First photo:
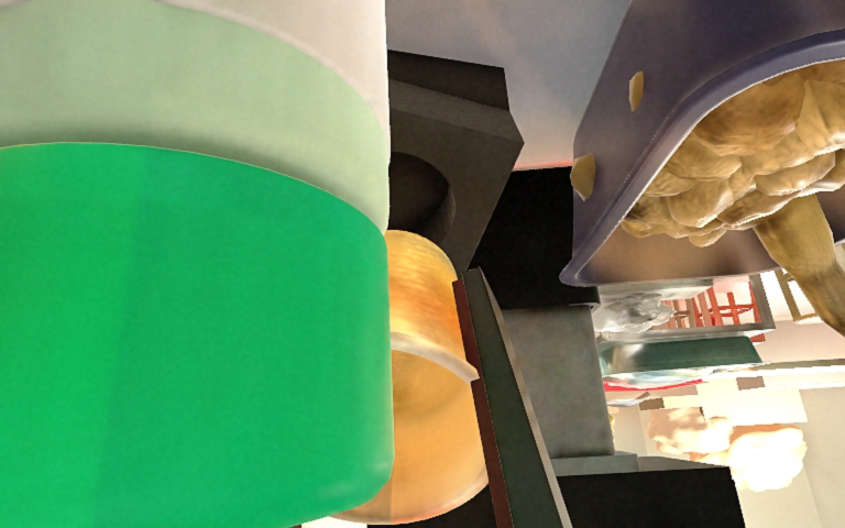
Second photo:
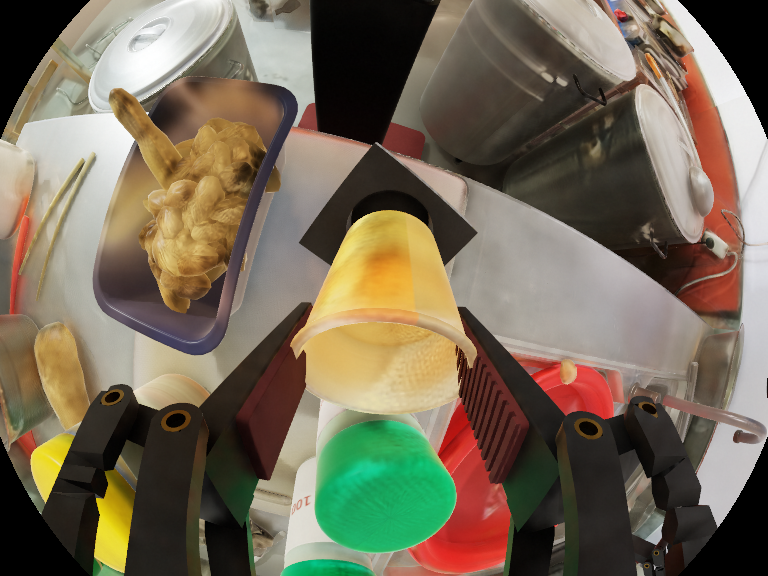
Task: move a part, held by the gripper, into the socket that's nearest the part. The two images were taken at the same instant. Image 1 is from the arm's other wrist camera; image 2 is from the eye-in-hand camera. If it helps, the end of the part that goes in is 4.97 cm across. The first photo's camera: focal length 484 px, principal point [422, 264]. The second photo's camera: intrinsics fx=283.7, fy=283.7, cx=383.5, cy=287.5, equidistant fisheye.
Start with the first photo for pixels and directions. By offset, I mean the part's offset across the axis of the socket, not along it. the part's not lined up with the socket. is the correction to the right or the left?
to the left
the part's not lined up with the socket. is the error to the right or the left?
to the right
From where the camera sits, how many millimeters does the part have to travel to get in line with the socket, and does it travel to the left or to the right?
1.8 mm, to the left
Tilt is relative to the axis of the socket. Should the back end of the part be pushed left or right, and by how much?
Right, 4°
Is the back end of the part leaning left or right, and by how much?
Left, 4°
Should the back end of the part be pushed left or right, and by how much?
Right, 4°
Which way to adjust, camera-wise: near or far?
Near.
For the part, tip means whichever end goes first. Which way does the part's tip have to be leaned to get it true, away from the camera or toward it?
Toward
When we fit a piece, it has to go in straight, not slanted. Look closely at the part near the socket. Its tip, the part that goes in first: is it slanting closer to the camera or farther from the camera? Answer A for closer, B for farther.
B
